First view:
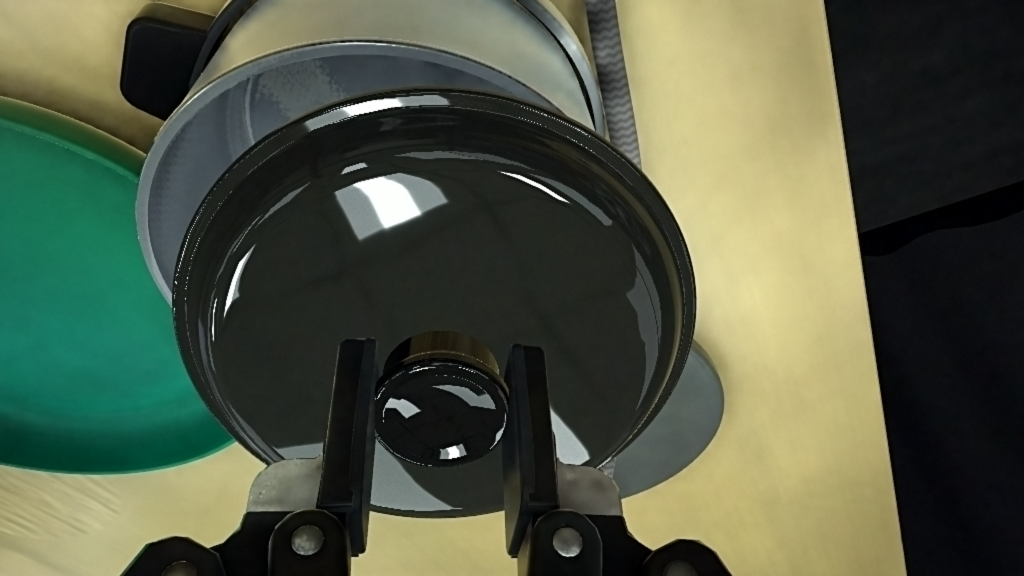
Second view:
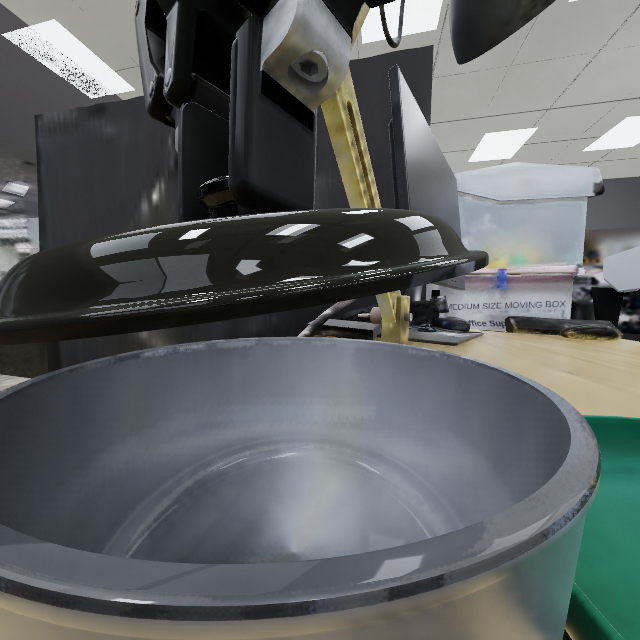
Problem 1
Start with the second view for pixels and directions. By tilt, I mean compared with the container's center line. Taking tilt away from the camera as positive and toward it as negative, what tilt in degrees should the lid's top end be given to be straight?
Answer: +7.1°
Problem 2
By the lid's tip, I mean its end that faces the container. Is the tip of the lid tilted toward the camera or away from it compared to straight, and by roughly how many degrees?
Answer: Away from the camera, 7.1°
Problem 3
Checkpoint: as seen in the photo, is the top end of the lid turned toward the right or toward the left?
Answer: left
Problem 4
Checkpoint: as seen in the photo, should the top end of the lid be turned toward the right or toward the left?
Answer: right
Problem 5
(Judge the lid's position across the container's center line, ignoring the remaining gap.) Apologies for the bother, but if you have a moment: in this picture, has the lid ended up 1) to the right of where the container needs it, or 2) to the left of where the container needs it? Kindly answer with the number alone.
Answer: 2
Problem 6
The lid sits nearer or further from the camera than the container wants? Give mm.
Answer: Further, 11.2 mm.
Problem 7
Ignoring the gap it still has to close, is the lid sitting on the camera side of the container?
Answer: No
